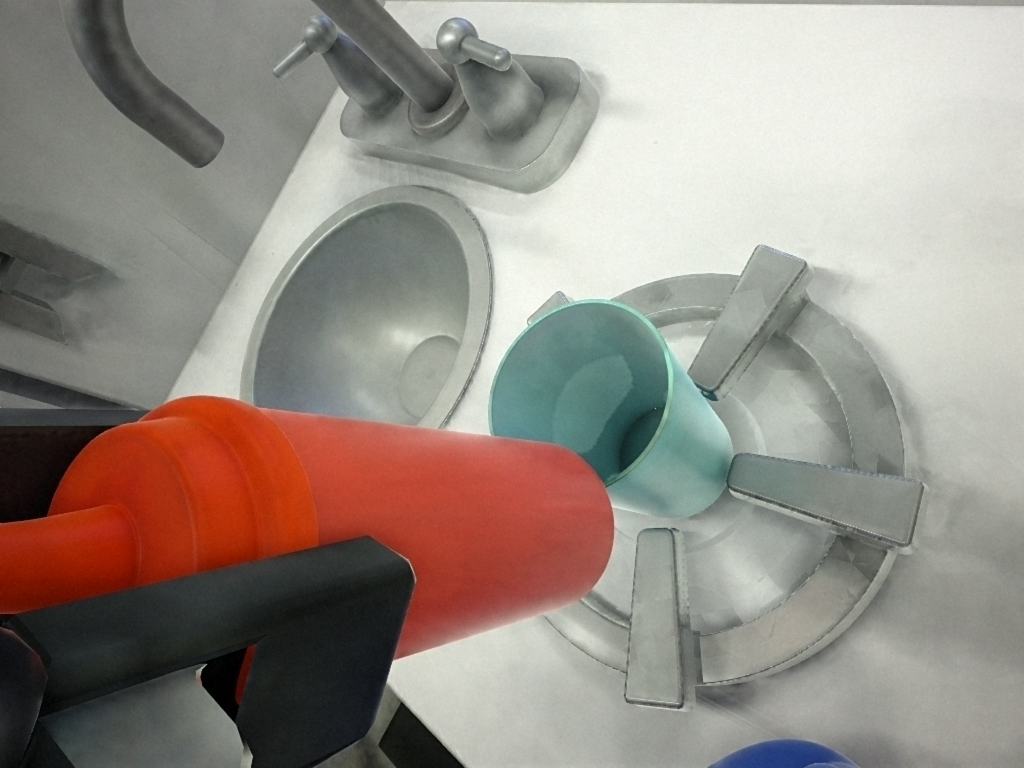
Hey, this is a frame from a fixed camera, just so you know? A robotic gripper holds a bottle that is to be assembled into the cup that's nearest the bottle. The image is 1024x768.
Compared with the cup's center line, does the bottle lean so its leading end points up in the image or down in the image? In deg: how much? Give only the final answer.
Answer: Up, 9°
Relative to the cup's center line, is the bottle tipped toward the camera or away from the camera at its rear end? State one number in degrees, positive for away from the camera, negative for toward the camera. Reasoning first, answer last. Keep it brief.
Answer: Leading end at (539, 524)
50 mm back along its center line: (387, 537)
If it were straight, that would be at (377, 473)
The difference has a component of 32.9 px toward the camera
At about 4.77 px/mm, that's 32.9 / 4.77 = 6.9 mm
Its rear end leans asin(6.9 / 50) = 8° that way, so its leading end points away from the camera
Answer: -8
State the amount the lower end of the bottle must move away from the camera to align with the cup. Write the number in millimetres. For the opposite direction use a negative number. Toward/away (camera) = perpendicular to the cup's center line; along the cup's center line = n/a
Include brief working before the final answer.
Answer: Leading end at (539, 524), cup at (573, 393)
Gap along the axis ≈ 9.5 mm
Pushed straight in, it lands at (560, 531)
Its miss has a component of 47.8 px toward the camera
Scale that way ≈ 3.72 px/mm
Offset = 47.8 / 3.72 = 12.8 mm
Answer: +12.8
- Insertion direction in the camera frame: [0.54, 0.32, 0.78]
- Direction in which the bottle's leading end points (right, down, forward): [0.49, 0.14, 0.86]
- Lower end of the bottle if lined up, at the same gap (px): (553, 380)
